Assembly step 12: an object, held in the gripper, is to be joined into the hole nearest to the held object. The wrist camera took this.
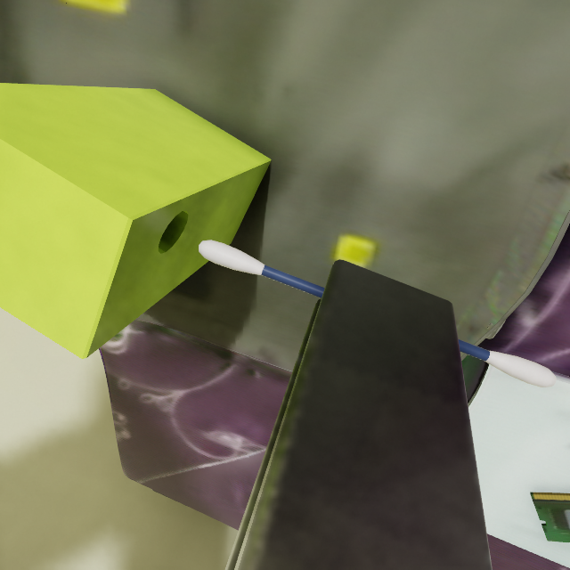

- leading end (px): (198, 245)
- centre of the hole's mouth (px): (173, 232)
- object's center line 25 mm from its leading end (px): (306, 286)
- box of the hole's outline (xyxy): [158, 210, 188, 253]
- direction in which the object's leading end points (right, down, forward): [-0.93, -0.36, 0.03]
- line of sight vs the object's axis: 75°
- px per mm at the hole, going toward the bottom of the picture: 4.9
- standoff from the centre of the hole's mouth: 4.3 mm
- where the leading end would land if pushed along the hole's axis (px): (181, 234)

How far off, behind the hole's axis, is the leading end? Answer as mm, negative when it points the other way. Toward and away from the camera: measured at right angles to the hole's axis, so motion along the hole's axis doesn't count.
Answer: 5.5

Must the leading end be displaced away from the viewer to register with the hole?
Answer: no

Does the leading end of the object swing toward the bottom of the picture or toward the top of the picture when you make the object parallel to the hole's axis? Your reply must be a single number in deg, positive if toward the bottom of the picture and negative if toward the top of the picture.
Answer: -11

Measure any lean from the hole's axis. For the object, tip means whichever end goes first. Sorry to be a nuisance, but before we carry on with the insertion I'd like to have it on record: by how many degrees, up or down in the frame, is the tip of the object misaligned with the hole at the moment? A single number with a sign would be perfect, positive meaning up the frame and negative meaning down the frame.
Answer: -11°
